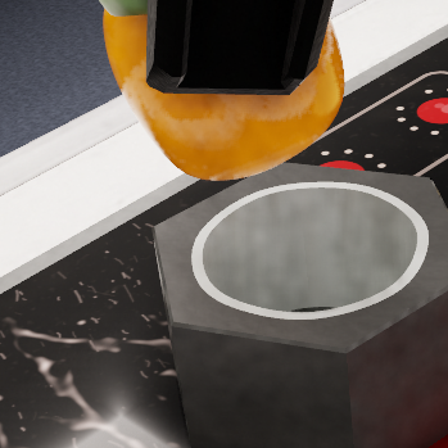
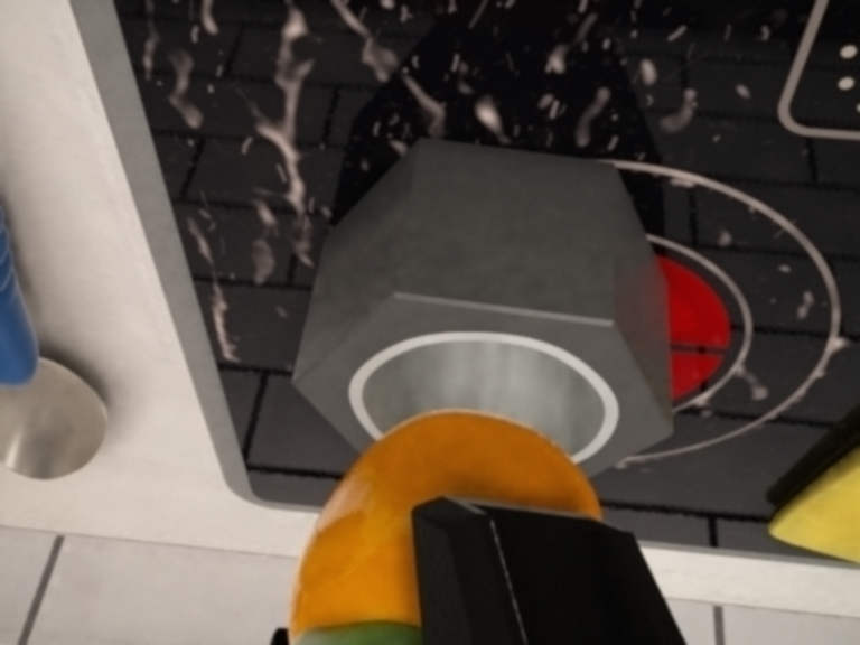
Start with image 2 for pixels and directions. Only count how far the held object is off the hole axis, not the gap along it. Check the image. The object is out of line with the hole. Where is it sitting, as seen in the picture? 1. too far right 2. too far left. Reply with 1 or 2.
1

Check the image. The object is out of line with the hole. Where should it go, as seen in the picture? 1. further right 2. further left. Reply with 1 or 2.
2

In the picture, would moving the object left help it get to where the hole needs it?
Yes

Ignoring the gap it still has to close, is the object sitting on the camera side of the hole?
Yes

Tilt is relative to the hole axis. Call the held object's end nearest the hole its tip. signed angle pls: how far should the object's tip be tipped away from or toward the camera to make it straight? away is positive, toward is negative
-11°

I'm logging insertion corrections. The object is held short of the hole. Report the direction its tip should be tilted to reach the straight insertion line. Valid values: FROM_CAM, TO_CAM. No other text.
TO_CAM

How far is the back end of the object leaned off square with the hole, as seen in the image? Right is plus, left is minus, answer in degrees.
-11°
